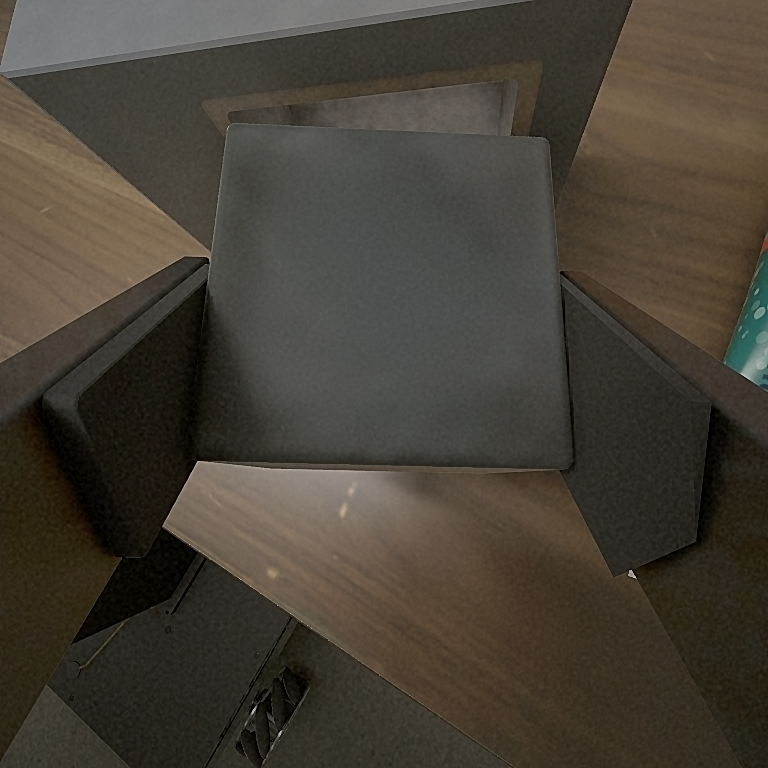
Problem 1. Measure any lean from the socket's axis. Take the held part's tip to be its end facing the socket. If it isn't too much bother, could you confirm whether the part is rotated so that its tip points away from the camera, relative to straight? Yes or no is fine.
Yes

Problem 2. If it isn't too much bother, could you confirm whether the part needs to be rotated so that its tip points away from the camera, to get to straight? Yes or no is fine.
No

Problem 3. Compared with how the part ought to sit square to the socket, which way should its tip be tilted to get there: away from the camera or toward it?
Toward it

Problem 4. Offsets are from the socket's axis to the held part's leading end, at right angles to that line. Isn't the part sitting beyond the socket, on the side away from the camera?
No

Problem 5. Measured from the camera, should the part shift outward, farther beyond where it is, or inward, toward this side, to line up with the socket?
Outward

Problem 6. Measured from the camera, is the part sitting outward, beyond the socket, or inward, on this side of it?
Inward

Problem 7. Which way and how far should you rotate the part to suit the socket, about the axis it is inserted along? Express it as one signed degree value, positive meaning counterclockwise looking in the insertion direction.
+12°

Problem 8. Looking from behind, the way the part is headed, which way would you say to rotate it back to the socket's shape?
Counterclockwise.

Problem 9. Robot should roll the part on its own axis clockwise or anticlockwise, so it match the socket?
anticlockwise
